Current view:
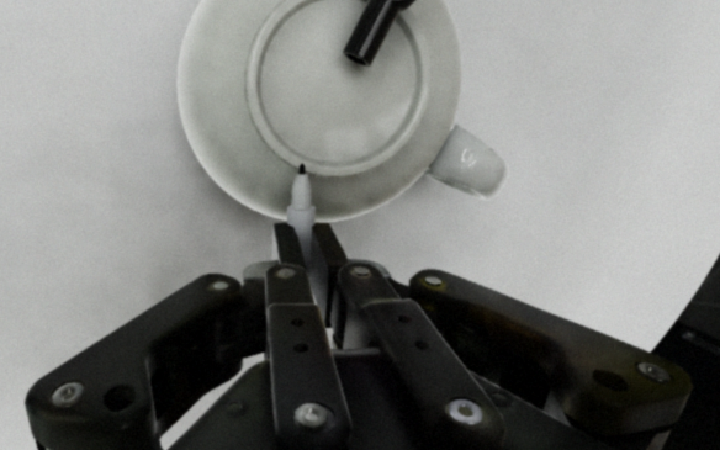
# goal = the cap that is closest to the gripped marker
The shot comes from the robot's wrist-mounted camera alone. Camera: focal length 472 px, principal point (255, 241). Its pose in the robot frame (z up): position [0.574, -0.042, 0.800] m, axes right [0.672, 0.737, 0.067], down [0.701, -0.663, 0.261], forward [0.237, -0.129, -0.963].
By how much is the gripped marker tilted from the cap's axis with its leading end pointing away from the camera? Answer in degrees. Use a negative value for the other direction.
-7
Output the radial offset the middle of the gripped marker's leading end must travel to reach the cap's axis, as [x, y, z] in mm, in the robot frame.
[-0.7, -0.3, 4.4]
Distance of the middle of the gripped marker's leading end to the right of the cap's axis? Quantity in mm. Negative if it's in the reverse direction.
-0.1
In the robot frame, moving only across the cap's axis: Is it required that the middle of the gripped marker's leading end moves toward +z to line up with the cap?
yes
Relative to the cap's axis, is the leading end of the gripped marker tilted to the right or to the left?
left
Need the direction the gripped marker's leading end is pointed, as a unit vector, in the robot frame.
[-0.74, 0.67, 0.03]
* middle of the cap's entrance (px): (356, 59)
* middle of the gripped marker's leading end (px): (302, 162)
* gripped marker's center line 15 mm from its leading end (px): (301, 204)
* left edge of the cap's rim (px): (345, 54)
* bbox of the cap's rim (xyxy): [345, 53, 366, 65]
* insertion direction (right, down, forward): [0.45, -0.87, -0.21]
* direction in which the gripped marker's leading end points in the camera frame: [0.00, -0.96, -0.29]
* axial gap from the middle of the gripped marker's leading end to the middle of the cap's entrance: 36.7 mm
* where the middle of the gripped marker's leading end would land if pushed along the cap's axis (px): (354, 61)
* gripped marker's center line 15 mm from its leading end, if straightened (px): (282, 200)
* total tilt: 27°
